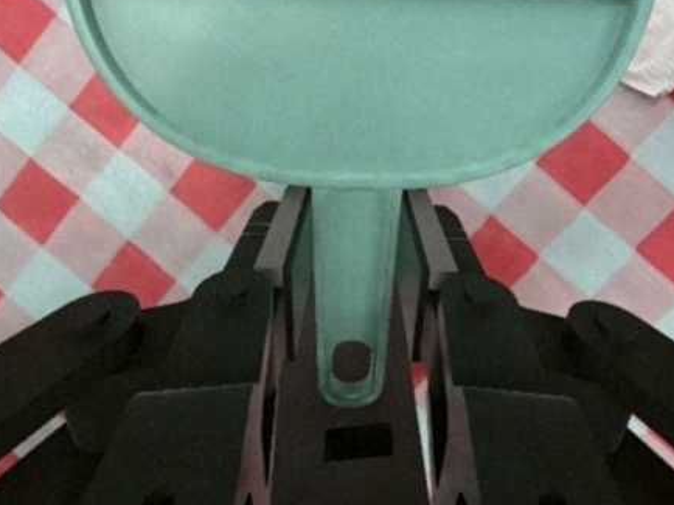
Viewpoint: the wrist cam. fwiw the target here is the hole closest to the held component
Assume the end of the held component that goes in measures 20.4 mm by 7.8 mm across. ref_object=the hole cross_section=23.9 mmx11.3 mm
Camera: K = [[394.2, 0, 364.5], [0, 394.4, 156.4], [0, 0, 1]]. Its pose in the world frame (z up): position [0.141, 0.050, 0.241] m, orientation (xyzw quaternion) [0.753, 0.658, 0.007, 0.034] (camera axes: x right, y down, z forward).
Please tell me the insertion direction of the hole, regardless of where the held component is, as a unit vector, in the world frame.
[0.95, 0.00, -0.31]
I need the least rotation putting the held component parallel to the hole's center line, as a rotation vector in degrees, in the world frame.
[3, 0, 10]
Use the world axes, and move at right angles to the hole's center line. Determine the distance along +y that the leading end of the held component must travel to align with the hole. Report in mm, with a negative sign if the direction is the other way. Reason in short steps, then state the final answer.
Move right ≈ -0.5 mm, along [-0.07, 0.97, -0.21]
Move to the far side ≈ 0.8 mm, along [-0.30, -0.22, -0.93]
y: -0.5 × 0.97 + 0.8 × -0.22 = -0.7 mm
So: -0.7
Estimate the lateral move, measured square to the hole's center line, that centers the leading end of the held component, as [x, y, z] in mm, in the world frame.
[-0.2, -0.7, -0.6]
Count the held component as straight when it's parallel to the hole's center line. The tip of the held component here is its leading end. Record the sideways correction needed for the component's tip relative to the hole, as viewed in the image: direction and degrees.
Right, 10°
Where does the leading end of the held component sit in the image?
(350,397)
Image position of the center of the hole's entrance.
(358,441)
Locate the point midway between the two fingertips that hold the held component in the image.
(355,229)
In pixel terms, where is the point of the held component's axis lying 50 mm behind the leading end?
(354,270)
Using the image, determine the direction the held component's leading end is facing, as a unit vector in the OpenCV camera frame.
[-0.04, 0.93, 0.36]
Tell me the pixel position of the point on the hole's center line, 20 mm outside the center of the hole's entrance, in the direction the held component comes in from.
(349,401)
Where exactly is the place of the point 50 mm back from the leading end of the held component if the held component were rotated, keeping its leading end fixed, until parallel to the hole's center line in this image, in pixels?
(322,271)
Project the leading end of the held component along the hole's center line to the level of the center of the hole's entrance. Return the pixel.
(360,443)
